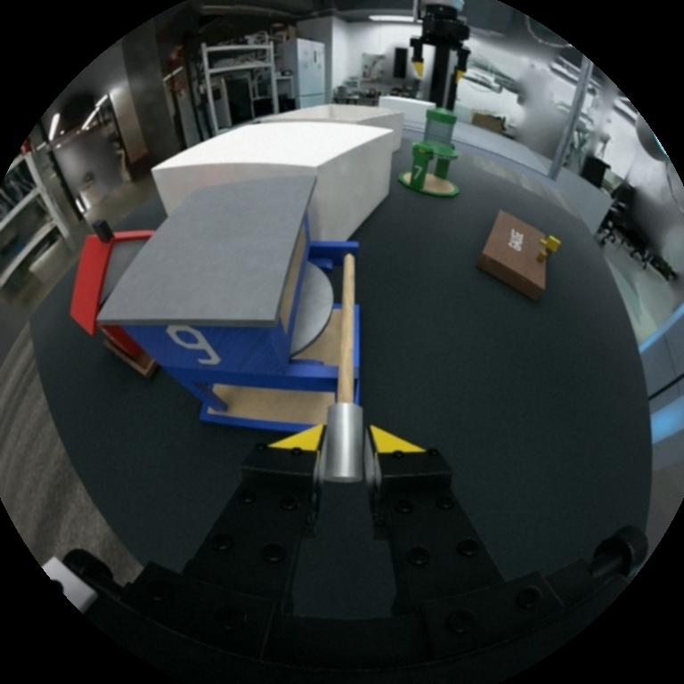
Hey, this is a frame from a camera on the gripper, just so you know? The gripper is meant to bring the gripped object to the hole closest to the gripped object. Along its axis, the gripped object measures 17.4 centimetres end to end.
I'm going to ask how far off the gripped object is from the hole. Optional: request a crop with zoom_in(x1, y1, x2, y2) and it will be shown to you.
zoom_in(310, 210, 410, 310)
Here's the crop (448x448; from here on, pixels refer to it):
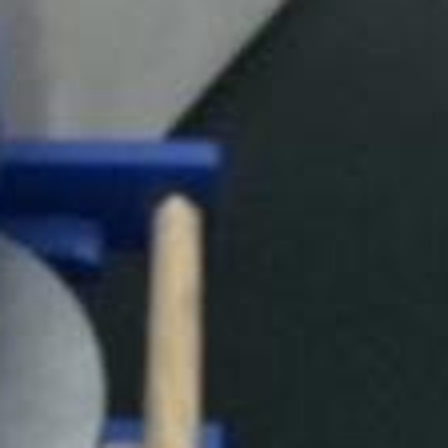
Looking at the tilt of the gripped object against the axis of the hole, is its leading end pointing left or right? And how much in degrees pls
left, 0.1°
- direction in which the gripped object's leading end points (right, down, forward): [0.03, -0.78, 0.63]
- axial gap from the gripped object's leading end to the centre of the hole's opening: 3.4 mm
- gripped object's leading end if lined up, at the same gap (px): (159, 220)
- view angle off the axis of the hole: 39.1°
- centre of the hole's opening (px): (160, 209)
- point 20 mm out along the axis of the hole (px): (157, 277)
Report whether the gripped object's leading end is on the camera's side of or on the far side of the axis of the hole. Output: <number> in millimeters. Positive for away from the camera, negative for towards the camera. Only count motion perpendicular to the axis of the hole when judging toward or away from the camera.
-4.4
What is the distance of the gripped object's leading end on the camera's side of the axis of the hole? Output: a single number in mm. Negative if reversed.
4.4
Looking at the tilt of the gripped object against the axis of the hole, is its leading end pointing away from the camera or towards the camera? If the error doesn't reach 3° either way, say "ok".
away
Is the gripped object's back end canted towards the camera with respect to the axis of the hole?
yes
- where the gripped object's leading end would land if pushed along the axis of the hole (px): (177, 192)
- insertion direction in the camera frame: [0.04, -0.85, 0.53]
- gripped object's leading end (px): (177, 203)
